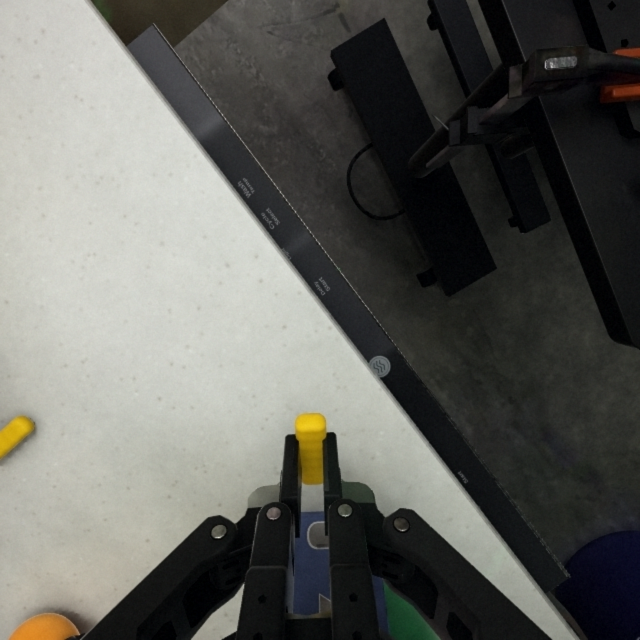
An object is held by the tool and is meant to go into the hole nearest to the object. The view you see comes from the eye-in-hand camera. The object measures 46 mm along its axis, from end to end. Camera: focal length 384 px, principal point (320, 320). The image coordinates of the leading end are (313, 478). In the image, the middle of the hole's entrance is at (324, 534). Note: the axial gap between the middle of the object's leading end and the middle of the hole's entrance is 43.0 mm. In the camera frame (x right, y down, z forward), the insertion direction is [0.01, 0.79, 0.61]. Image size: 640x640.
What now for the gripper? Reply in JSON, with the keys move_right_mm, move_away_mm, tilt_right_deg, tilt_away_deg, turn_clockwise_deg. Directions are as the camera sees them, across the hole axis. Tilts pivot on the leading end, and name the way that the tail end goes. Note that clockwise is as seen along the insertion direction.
{"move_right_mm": 4.9, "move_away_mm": -8.4, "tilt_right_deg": 0, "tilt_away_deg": -2, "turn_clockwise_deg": 0}
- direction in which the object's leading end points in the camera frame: [0.02, 0.81, 0.58]
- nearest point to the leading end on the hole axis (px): (323, 494)
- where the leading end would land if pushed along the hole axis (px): (315, 519)
